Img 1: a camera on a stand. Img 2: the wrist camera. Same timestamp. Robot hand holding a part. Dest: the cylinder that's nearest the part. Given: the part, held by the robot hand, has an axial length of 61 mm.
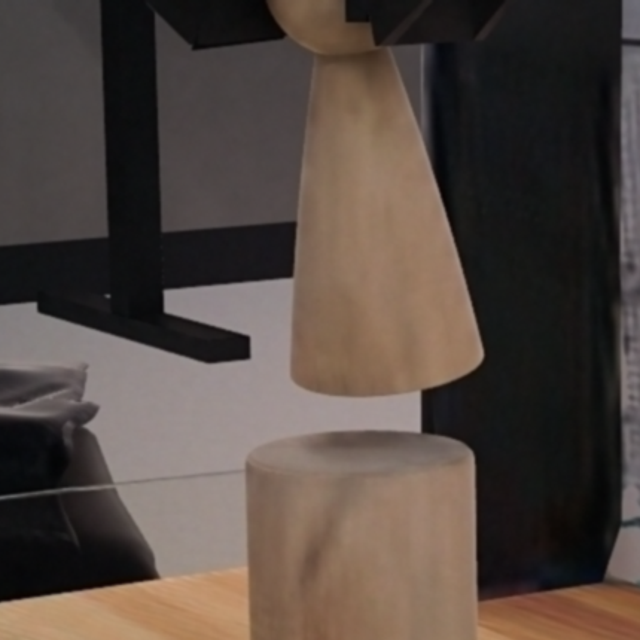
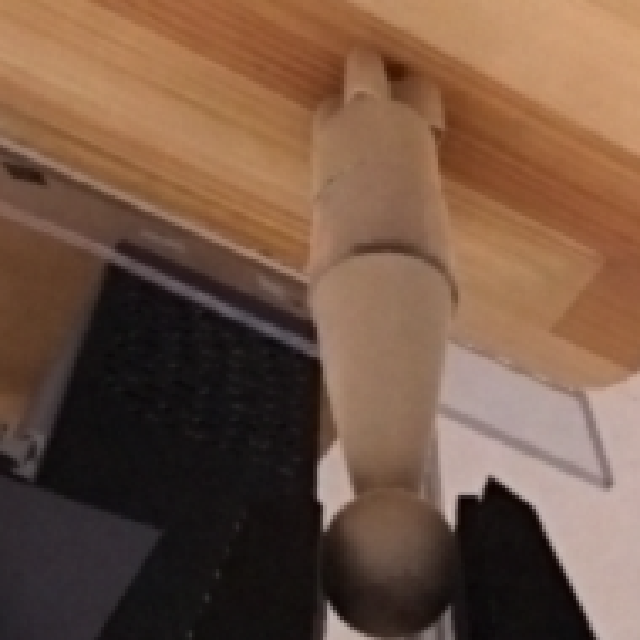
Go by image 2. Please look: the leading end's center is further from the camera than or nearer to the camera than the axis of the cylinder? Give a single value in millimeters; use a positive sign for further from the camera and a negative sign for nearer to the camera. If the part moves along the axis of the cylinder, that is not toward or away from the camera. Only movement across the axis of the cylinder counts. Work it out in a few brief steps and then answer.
Image 2: leading end at [382, 301], cylinder at [383, 304]
Image 1: leading end at [387, 365], cylinder at [359, 449]
Let g be the gap along the axis, d the offset away from image 2's camera, and s the offset to the right in image 2
s ≈ -0.2 mm
In image 2 it looks -0.5 mm out along the axis: 0.6 g + 0.8 d = -0.5
In image 1 it looks 10.7 mm out along the axis: 0.98 g - 0.17 d - 0.1 s = 10.7
Solving: g = 9.5 mm, d = -7.8 mm
Answer: -7.8

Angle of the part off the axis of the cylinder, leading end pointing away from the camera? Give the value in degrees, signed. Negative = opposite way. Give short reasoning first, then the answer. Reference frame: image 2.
If it were straight, the part would be seen about 37° from end-on
It's seen about 47° from end-on
Its rear end leans 47 - 37 = 10° further from the camera, so its leading end points nearer to the camera
Answer: -10
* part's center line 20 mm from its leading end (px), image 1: [370, 214]
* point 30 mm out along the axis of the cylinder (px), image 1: [354, 211]
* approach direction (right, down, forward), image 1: [0.02, 0.99, 0.15]
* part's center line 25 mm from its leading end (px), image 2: [385, 415]
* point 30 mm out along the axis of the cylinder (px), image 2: [386, 414]
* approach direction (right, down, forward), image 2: [-0.01, -0.50, 0.87]
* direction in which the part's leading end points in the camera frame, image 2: [-0.01, -0.64, 0.77]
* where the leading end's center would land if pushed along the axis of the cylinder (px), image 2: [381, 270]
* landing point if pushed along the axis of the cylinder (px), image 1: [388, 438]
